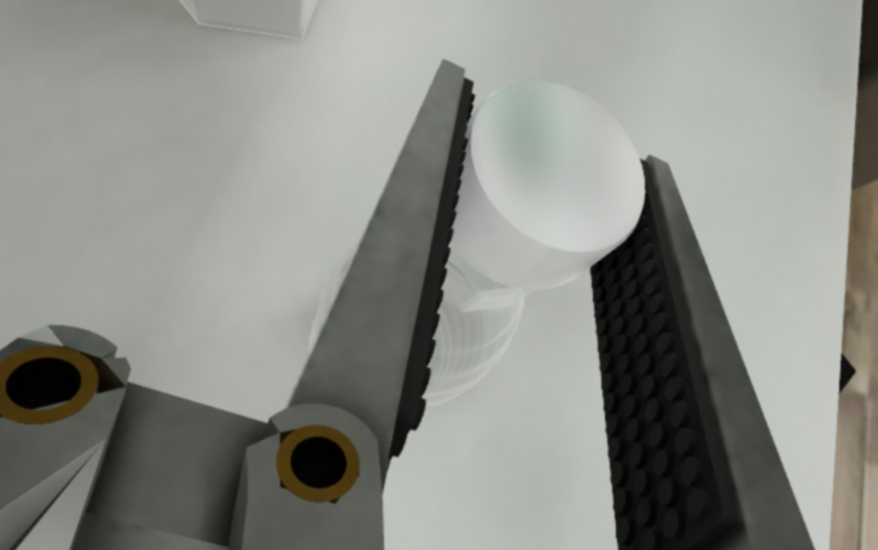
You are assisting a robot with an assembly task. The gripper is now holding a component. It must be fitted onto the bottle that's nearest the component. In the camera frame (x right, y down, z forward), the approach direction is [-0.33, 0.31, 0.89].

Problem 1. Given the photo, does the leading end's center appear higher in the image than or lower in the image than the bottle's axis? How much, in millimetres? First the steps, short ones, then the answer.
Leading end at (518, 209), bottle at (495, 231)
Gap along the axis ≈ 11.0 mm
Pushed straight on, it lands at (501, 226)
Its miss has a component of 6.3 px up in the image
Scale that way ≈ 4.74 px/mm
Offset = 6.3 / 4.74 = 1.3 mm
So: Higher, 1.3 mm
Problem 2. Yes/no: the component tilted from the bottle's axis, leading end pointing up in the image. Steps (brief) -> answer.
Leading end at (518, 209)
10 mm back along its center line: (540, 185)
If it were straight, that would be at (536, 191)
The difference has a component of 7.3 px up in the image
At about 5.34 px/mm, that's 7.3 / 5.34 = 1.4 mm
Its tail end leans asin(1.4 / 10) = 8° that way, so its leading end points down in the image
So: No
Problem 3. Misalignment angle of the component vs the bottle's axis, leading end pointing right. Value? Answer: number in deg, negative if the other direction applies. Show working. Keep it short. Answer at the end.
Leading end at (518, 209)
10 mm back along its center line: (540, 185)
If it were straight, that would be at (536, 191)
The difference has a component of 4.9 px right
At about 5.4 px/mm, that's 4.9 / 5.4 = 0.9 mm
Its tail end leans asin(0.9 / 10) = 5° that way, so its leading end points left
So: -5
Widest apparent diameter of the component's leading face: 175 px
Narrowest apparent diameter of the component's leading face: 142 px
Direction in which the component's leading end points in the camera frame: [-0.41, 0.42, 0.81]
